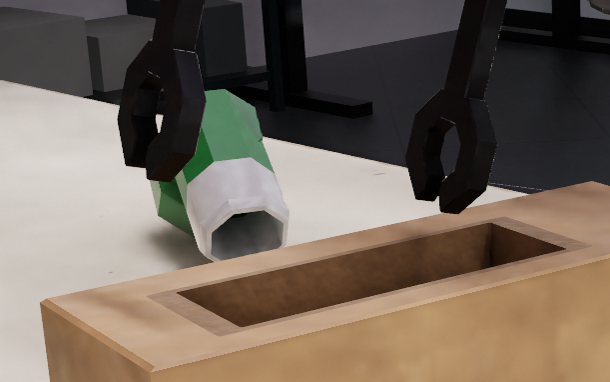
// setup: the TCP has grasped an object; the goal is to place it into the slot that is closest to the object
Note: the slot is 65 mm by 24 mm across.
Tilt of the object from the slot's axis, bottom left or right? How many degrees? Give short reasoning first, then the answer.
Bottom at [301, 191]
30 mm back along its center line: [339, 19]
If it were straight, that would be at [288, 15]
The difference has a component of 50.3 px right
At about 6.03 px/mm, that's 50.3 / 6.03 = 8.3 mm
Its top leans asin(8.3 / 30) = 16° that way, so its bottom points left
Answer: left, 16 degrees

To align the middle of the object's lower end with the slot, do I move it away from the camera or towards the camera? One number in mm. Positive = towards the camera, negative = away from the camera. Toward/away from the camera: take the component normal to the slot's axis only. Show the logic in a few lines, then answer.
Bottom at [301, 191], slot at [376, 270]
Gap along the axis ≈ 14.1 mm
Pushed straight in, it lands at [307, 270]
Its miss has a component of 4.2 px away from the camera
Scale that way ≈ 1.66 px/mm
Offset = 4.2 / 1.66 = 2.5 mm
Answer: +2.5

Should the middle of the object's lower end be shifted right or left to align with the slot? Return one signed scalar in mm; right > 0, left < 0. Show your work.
Bottom at [301, 191], slot at [376, 270]
Gap along the axis ≈ 14.1 mm
Pushed straight in, it lands at [307, 270]
Its miss has a component of 69.4 px left
Scale that way ≈ 5.78 px/mm
Offset = 69.4 / 5.78 = 12.0 mm
Answer: +12.0

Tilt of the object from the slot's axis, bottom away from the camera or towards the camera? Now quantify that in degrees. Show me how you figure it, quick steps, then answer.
If it were straight, the object would be seen about 76° from end-on
It's seen about 80° from end-on
Its top leans 80 - 76 = 4° away from the camera, so its bottom points towards the camera
Answer: towards, 4 degrees
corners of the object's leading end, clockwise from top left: [120, 163], [429, 199], [464, 216], [150, 182]
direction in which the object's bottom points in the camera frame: [-0.24, 0.94, 0.22]
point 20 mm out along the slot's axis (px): [370, 157]
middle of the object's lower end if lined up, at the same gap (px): [372, 191]
